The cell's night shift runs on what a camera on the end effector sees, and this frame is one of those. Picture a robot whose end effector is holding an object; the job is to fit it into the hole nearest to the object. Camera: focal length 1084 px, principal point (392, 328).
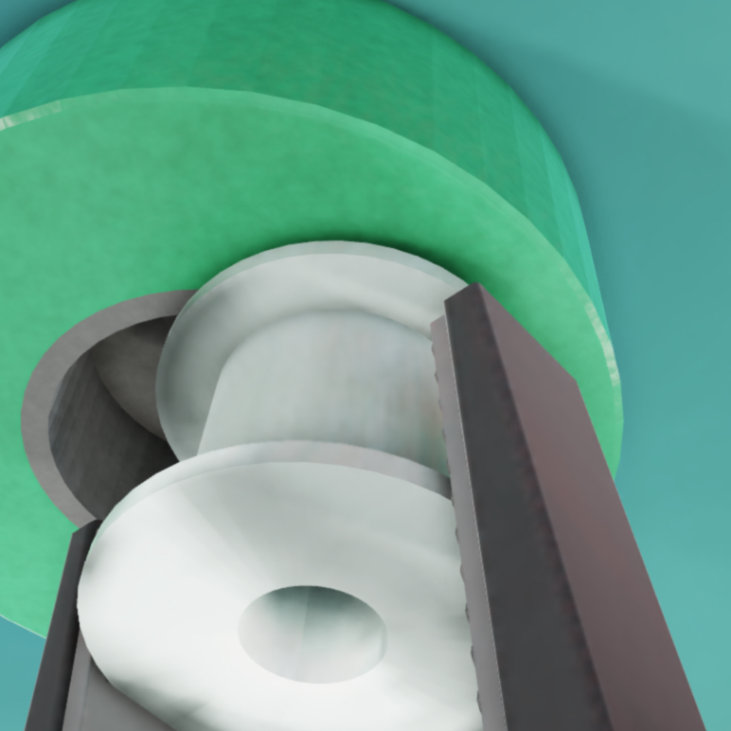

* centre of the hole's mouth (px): (226, 454)
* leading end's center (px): (343, 398)
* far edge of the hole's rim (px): (213, 568)
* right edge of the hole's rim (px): (399, 477)
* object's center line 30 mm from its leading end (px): (322, 567)
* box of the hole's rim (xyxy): [48, 312, 402, 570]
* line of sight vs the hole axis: 45°
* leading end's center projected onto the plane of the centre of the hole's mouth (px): (345, 384)
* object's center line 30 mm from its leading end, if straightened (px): (328, 573)

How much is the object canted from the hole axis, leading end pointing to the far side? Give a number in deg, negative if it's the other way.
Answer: 2

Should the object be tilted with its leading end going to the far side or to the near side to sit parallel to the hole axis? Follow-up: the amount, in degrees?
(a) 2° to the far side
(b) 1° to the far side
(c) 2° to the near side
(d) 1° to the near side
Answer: c

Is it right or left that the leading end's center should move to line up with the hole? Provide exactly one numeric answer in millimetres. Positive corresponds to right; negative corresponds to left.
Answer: -15.1

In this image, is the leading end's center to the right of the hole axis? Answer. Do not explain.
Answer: yes

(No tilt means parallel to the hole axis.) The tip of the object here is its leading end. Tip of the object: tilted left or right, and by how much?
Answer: Right by 2°

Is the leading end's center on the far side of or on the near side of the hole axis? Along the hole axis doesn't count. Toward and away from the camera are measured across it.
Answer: near side
